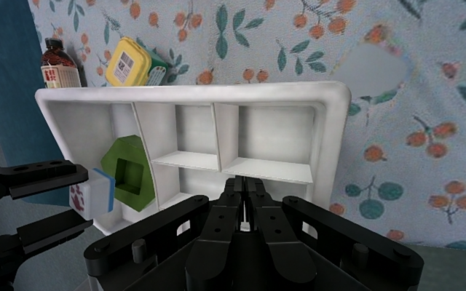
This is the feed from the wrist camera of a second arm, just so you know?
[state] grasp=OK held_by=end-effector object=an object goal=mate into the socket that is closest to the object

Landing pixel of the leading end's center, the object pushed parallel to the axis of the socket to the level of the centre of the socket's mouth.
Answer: [130, 177]
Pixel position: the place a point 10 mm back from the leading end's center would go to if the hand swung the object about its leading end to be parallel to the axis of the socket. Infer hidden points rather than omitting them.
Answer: [92, 193]
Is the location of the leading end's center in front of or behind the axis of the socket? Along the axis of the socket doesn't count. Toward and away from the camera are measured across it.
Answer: In front
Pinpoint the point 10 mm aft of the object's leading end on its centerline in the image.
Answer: [91, 192]
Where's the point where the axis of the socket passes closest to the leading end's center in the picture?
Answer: [102, 187]
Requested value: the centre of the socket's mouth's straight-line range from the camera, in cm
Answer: 20.9 cm
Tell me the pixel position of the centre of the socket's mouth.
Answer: [128, 176]
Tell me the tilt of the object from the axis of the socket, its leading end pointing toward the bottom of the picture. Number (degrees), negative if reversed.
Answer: 7
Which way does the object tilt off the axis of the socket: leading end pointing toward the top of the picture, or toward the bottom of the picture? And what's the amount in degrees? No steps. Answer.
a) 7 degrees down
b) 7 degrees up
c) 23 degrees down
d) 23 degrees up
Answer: a
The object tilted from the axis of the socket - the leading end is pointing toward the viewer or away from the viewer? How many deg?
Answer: 10 degrees toward
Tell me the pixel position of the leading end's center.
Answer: [105, 188]
